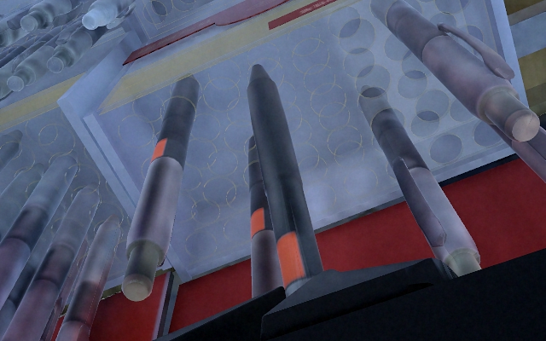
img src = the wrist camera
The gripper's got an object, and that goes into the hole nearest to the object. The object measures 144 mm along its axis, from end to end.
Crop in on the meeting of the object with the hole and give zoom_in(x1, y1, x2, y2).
zoom_in(190, 0, 330, 140)
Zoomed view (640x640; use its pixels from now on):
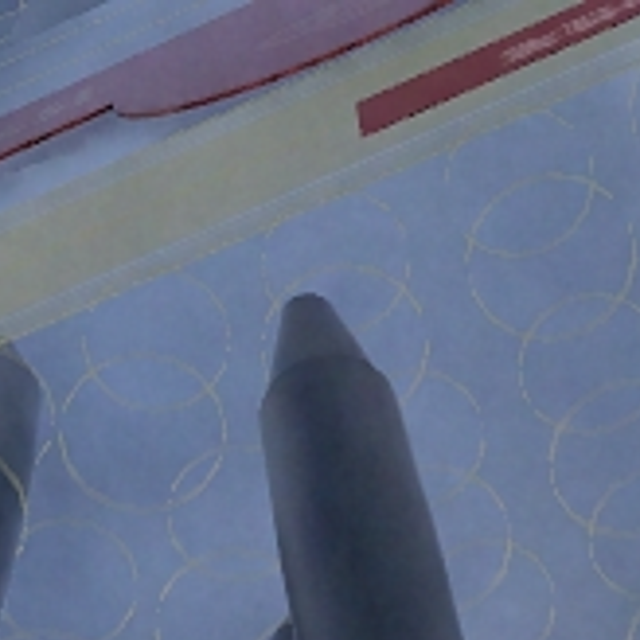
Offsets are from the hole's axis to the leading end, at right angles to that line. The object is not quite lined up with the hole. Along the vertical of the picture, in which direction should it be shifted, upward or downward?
Downward
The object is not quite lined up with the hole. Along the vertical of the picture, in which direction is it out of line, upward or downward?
Upward
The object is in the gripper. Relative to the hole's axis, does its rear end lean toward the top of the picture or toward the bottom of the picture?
down
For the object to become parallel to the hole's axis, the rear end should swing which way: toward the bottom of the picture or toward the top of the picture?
up
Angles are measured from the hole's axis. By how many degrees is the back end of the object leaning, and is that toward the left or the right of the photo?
6.7°, toward the right.
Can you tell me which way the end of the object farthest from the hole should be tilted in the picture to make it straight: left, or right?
Left
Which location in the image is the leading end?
(304, 306)
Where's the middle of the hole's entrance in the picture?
(344, 349)
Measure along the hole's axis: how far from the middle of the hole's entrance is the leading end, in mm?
Can't tell exactly from nearly end-on: roughly 0 to 15 mm. A look from the side would help.
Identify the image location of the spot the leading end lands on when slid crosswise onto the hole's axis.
(345, 361)
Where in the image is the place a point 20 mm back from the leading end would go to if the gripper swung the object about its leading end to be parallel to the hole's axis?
(306, 375)
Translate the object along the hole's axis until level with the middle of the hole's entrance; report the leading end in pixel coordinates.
(304, 295)
